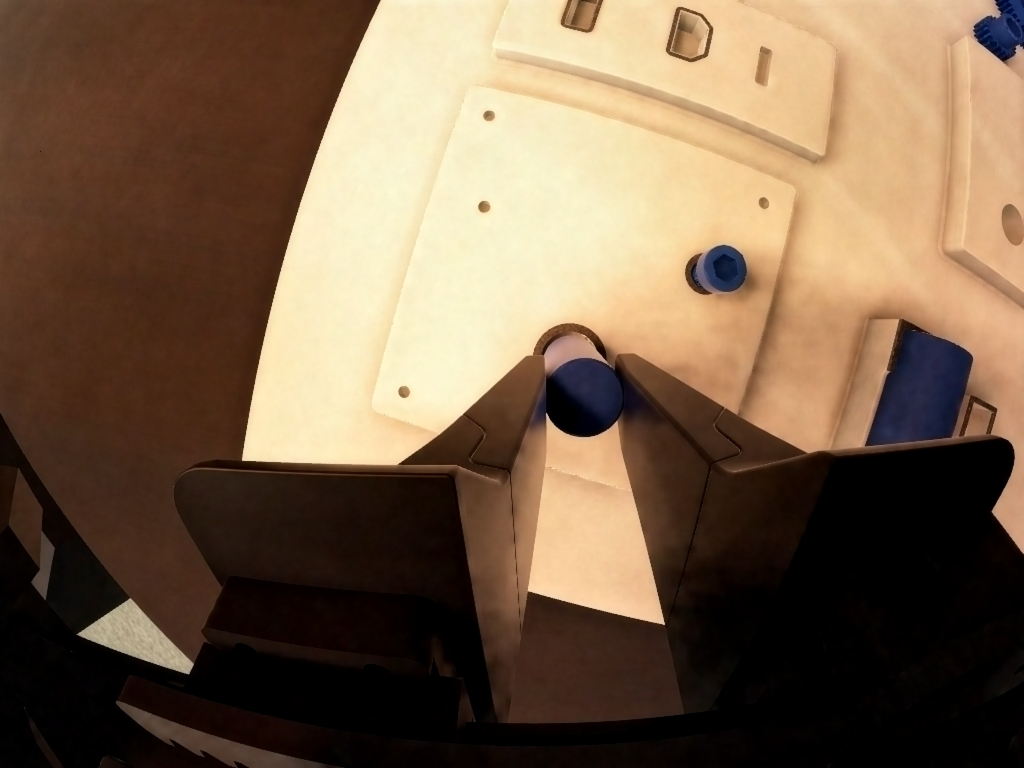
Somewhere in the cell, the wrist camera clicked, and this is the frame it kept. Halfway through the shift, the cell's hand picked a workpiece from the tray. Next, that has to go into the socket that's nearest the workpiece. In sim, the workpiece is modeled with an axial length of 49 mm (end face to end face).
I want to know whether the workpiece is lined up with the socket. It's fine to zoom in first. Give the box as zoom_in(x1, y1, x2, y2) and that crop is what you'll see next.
zoom_in(510, 320, 610, 420)
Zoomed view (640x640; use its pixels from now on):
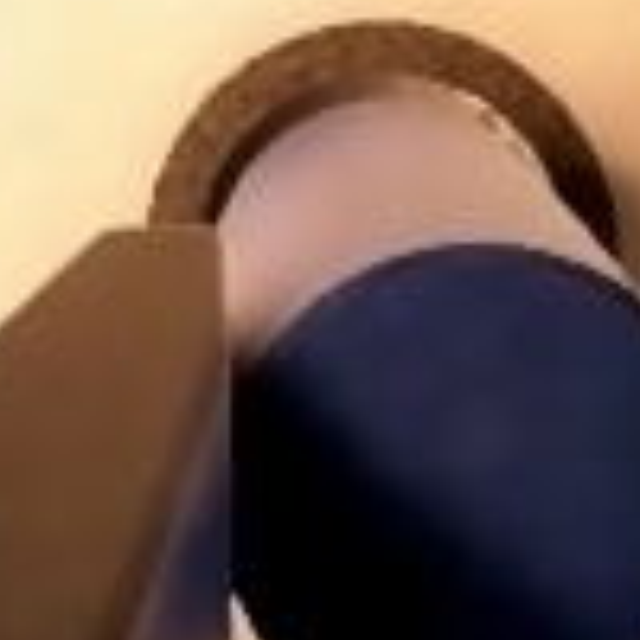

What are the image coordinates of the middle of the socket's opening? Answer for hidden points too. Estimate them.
(382, 259)

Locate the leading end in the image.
(388, 273)

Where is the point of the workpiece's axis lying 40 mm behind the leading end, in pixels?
(460, 444)

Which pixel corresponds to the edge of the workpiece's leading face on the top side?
(390, 96)

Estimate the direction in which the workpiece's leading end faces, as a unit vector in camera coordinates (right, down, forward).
[0.05, -0.18, 0.98]

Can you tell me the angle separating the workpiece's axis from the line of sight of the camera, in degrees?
9°

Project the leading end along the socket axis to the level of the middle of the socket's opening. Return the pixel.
(385, 268)

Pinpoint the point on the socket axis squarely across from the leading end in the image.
(384, 263)

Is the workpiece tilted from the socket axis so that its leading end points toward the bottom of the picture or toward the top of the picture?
Up

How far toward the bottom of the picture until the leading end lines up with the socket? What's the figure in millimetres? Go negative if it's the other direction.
-0.4

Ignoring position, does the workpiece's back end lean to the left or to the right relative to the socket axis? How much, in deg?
Right, 1°

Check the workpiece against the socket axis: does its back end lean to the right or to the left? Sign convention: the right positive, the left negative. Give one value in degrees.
1
